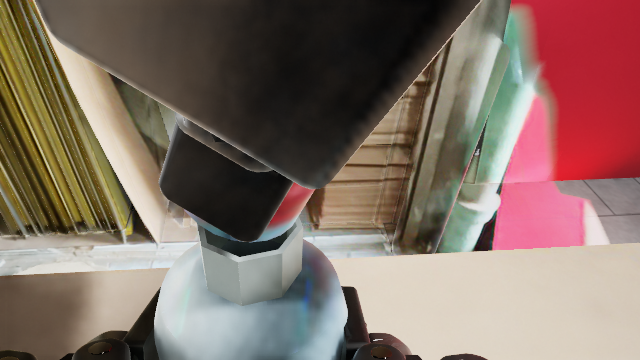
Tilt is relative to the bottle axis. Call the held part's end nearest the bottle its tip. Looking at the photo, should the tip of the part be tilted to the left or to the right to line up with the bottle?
To the right.
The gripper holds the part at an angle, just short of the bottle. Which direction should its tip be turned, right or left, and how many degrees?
Right, 20 degrees
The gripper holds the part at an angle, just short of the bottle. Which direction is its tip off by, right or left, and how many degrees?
Left, 20 degrees
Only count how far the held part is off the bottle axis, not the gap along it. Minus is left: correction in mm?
1.3 mm
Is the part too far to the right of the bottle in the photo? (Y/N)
N
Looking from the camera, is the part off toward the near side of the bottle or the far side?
Far side
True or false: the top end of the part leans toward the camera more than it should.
True
